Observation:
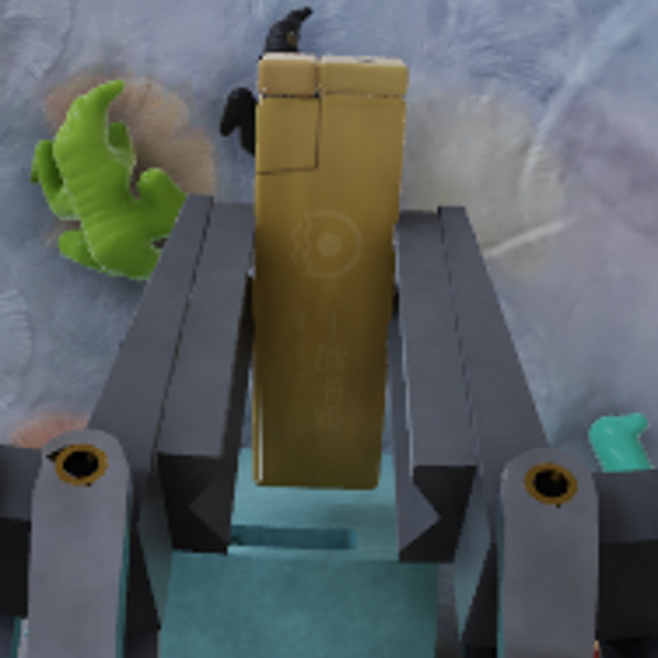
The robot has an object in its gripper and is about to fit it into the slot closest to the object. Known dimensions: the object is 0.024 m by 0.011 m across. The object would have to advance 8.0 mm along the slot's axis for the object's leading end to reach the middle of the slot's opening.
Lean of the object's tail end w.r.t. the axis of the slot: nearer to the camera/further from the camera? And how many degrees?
nearer, 21 degrees

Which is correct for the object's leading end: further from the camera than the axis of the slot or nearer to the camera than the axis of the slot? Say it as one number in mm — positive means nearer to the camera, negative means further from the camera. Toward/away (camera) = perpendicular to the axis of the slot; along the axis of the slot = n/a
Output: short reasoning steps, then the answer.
Leading end at (315, 476), slot at (286, 537)
Gap along the axis ≈ 8.0 mm
Pushed straight in, it lands at (315, 514)
Its miss has a component of 23.3 px further from the camera
Scale that way ≈ 1.55 px/mm
Offset = 23.3 / 1.55 = 15.0 mm
So: -15.0

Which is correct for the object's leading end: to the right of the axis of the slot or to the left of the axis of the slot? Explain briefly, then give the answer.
Leading end at (315, 476), slot at (286, 537)
Gap along the axis ≈ 8.0 mm
Pushed straight in, it lands at (315, 514)
Its miss has a component of 28.8 px to the right
Scale that way ≈ 5.38 px/mm
Offset = 28.8 / 5.38 = 5.4 mm
So: right

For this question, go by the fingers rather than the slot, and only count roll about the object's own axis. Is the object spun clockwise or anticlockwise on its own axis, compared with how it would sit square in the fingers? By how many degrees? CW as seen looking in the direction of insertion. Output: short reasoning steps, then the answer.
Across its leading end, its midline runs from (254, 473) to (377, 477)
Square in the fingers, that would run from (254, 473) to (377, 478)
So it's rolled about 1° anticlockwise
So: anticlockwise, 1 degree

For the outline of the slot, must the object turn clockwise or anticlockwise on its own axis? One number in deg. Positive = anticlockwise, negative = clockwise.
-4

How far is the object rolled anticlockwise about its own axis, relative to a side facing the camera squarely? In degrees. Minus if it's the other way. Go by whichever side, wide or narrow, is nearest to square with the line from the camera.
1
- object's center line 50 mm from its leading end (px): (325, 233)
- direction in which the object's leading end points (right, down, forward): [-0.05, 0.97, 0.23]
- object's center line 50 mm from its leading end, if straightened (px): (321, 220)
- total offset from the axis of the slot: 16.0 mm
